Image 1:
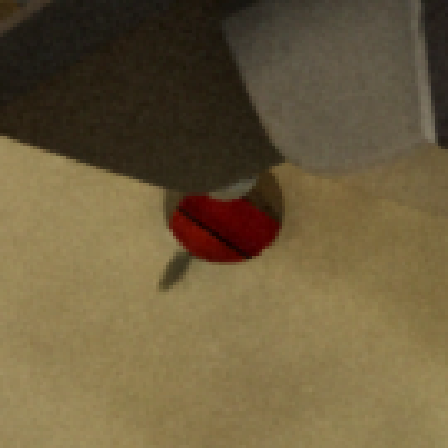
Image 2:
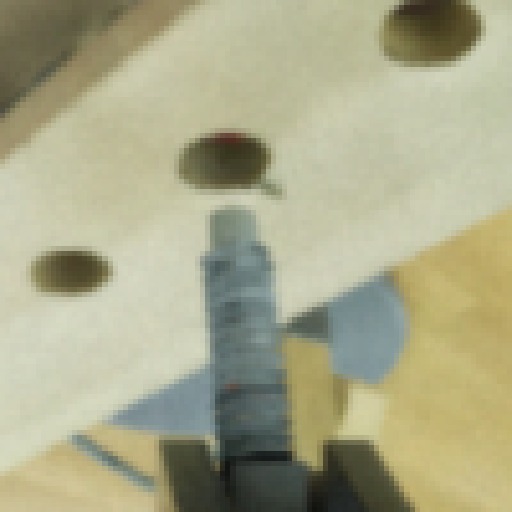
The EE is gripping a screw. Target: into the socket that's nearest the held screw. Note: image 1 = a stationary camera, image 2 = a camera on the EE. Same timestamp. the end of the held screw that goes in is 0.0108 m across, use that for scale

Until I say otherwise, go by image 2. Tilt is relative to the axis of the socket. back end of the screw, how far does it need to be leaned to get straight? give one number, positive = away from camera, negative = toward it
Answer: -9°

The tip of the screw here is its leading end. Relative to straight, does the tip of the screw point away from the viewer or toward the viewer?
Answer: toward
